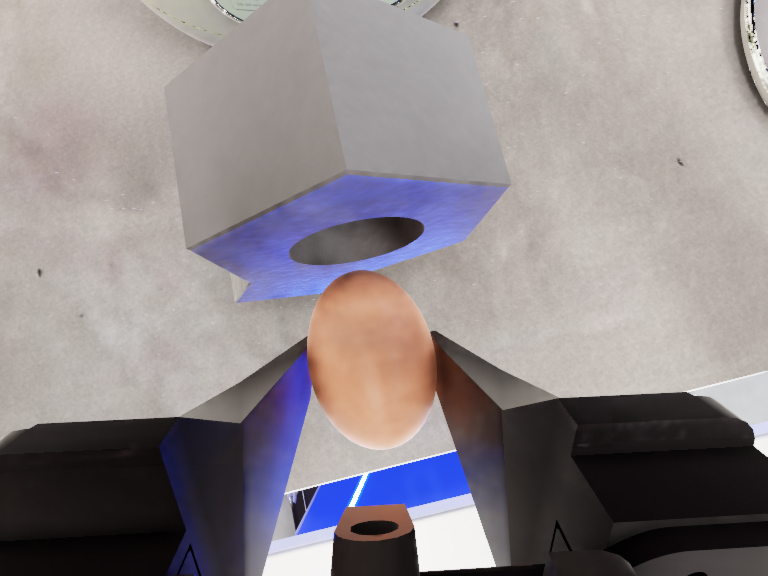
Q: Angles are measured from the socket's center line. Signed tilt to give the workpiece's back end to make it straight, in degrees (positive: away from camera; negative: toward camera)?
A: -10.6°
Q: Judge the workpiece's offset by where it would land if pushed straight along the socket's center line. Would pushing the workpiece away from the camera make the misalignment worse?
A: No
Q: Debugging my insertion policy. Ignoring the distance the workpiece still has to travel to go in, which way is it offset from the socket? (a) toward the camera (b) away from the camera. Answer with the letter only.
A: a
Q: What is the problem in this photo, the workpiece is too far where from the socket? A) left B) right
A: A
